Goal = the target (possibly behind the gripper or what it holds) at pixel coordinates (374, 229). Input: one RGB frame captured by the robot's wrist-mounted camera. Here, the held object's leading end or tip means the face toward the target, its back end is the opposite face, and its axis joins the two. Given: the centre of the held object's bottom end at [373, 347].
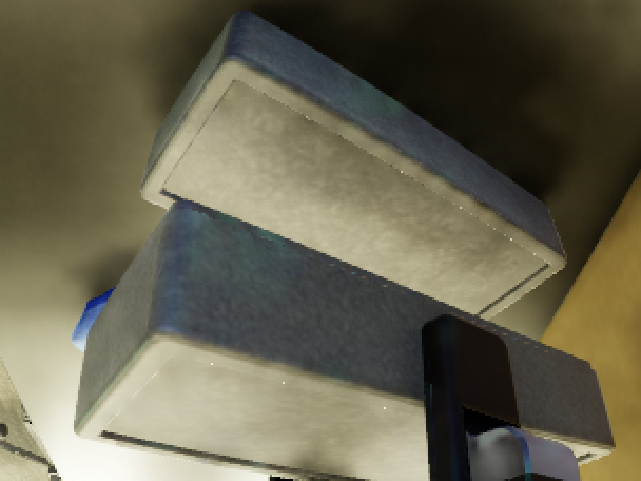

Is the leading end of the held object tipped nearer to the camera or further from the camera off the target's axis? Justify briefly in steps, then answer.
If it were straight, the held object would be seen about 57° from end-on
It's seen about 62° from end-on
Its back end leans 62 - 57 = 5° further from the camera, so its leading end points nearer to the camera
Answer: nearer
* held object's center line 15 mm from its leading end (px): [378, 403]
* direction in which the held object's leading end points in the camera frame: [-0.08, -0.83, 0.55]
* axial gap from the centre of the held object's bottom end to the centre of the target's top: 39.9 mm
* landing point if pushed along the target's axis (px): [362, 230]
